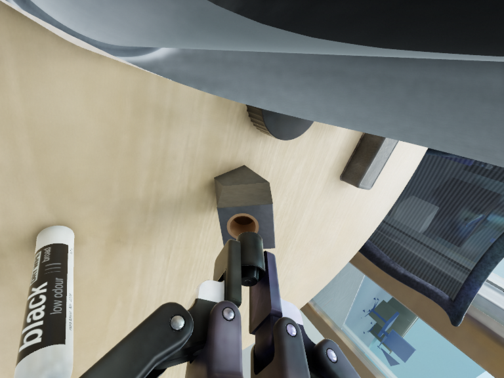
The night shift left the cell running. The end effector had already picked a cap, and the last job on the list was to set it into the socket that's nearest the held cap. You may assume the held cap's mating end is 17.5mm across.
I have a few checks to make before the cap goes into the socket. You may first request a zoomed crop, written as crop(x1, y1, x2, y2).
crop(190, 190, 330, 330)
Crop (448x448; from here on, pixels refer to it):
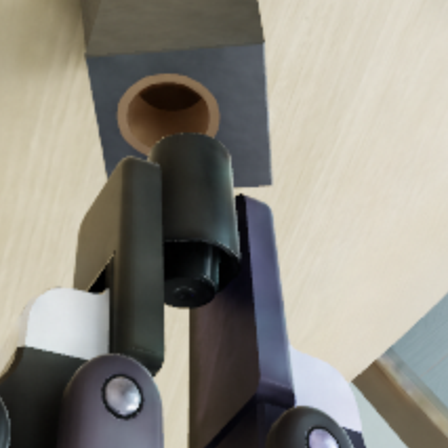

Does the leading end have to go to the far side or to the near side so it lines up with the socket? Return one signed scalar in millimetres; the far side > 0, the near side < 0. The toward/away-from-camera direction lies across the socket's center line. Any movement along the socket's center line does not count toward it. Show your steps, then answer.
Leading end at x=189, y=158, socket at x=168, y=117
Gap along the axis ≈ 20.9 mm
Pushed straight in, it lands at x=191, y=98
Its miss has a component of 20.8 px to the near side
Scale that way ≈ 3.88 px/mm
Offset = 20.8 / 3.88 = 5.4 mm
Answer: 5.4

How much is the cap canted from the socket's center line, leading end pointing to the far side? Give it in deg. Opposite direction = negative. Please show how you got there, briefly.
If it were straight, the cap would be seen about 38° from end-on
It's seen about 51° from end-on
Its tail end leans 51 - 38 = 13° to the far side, so its leading end points to the near side
Answer: -13

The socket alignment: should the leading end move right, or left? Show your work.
Leading end at x=189, y=158, socket at x=168, y=117
Gap along the axis ≈ 20.9 mm
Pushed straight in, it lands at x=191, y=98
Its miss has a component of 21.7 px right
Scale that way ≈ 4.61 px/mm
Offset = 21.7 / 4.61 = 4.7 mm
Answer: left
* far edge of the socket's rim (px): x=166, y=152
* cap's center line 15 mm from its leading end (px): x=187, y=228
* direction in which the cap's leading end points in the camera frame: [0.02, -0.61, 0.79]
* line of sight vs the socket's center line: 35°
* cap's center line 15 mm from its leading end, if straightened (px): x=188, y=214
